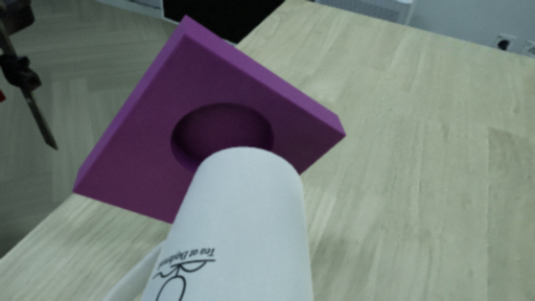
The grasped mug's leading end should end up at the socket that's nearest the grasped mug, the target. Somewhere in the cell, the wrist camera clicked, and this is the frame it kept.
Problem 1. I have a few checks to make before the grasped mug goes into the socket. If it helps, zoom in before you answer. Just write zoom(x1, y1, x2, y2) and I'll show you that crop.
zoom(50, 21, 330, 301)
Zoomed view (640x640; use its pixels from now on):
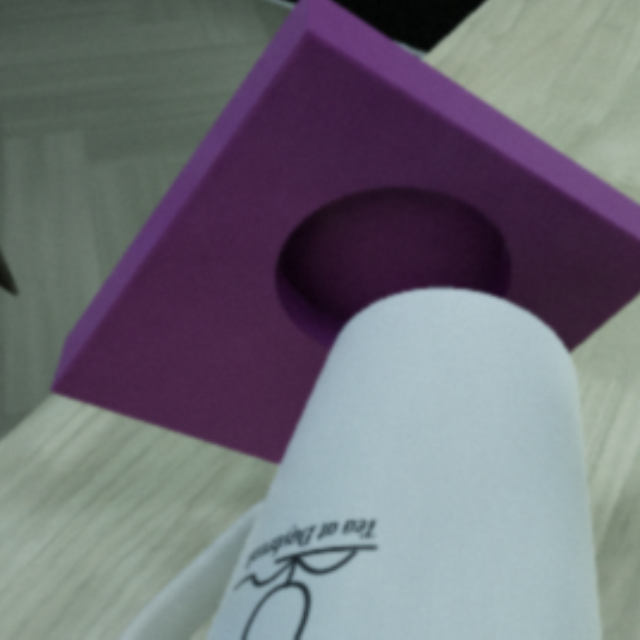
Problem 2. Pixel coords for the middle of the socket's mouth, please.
[395, 281]
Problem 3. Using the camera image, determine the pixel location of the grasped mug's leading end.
[455, 377]
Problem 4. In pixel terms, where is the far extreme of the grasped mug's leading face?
[460, 454]
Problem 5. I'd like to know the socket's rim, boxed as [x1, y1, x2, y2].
[274, 186, 511, 359]
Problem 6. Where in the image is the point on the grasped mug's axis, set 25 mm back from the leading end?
[443, 447]
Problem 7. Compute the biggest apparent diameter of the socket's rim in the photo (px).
237 px
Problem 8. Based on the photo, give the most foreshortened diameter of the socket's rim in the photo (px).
172 px
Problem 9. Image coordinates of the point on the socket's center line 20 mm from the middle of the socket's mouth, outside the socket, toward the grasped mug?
[399, 328]
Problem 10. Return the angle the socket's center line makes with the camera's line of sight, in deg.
43°
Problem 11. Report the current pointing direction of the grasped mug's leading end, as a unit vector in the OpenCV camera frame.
[0.09, -0.65, 0.76]
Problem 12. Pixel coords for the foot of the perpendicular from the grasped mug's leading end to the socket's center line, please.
[403, 376]
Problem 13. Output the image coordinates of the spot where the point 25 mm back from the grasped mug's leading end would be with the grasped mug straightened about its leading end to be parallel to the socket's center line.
[466, 450]
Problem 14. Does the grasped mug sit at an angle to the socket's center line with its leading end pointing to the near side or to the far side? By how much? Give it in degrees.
far side, 4°
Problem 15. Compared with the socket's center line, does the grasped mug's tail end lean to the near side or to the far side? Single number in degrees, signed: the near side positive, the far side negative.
+4
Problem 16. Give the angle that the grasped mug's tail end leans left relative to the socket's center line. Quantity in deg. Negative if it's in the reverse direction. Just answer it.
+13
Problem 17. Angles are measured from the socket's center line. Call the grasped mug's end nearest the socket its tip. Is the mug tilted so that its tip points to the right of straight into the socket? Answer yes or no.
yes
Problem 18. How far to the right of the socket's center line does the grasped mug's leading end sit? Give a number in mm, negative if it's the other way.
+14.4
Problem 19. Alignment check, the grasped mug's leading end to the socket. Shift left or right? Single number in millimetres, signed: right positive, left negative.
-14.4
